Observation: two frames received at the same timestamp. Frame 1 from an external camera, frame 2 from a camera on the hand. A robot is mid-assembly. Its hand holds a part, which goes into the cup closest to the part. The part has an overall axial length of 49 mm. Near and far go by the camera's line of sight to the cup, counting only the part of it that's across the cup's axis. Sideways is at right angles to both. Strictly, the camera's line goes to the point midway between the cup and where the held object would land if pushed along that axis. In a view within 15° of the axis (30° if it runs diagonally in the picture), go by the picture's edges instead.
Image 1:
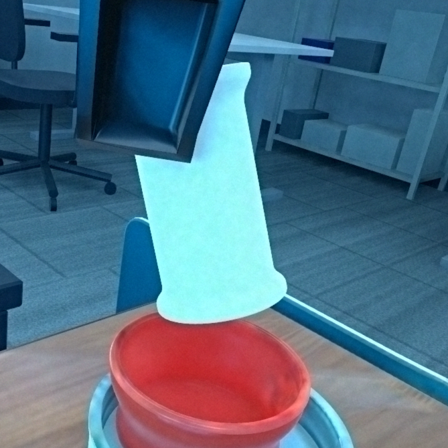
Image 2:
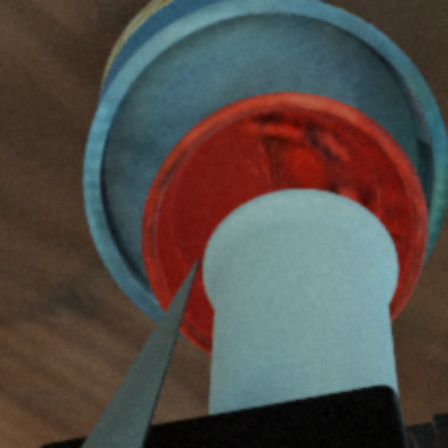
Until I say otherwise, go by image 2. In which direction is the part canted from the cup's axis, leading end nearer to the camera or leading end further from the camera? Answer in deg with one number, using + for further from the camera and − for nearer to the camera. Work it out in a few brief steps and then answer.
Leading end at [300, 266]
20 mm back along its center line: [302, 357]
If it were straight, that would be at [319, 310]
The difference has a component of 40.1 px further from the camera
At about 6.92 px/mm, that's 40.1 / 6.92 = 5.8 mm
Its back end leans asin(5.8 / 20) = 17° that way, so its leading end points nearer to the camera
Answer: -17
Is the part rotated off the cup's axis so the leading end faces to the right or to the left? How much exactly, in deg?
Right, 14°
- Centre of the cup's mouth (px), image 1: [210, 359]
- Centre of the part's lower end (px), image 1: [221, 299]
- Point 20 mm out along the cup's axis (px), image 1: [224, 284]
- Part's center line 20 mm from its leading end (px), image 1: [205, 213]
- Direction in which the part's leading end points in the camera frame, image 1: [0.21, 0.96, 0.21]
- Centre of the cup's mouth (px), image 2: [287, 237]
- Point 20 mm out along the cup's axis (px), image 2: [304, 274]
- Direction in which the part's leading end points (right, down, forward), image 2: [-0.02, -0.53, 0.85]
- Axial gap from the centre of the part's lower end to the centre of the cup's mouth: 16.3 mm
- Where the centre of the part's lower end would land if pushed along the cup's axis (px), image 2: [287, 237]
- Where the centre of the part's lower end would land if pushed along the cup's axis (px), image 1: [210, 358]
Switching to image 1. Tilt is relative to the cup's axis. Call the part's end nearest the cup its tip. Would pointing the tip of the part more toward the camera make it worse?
Yes
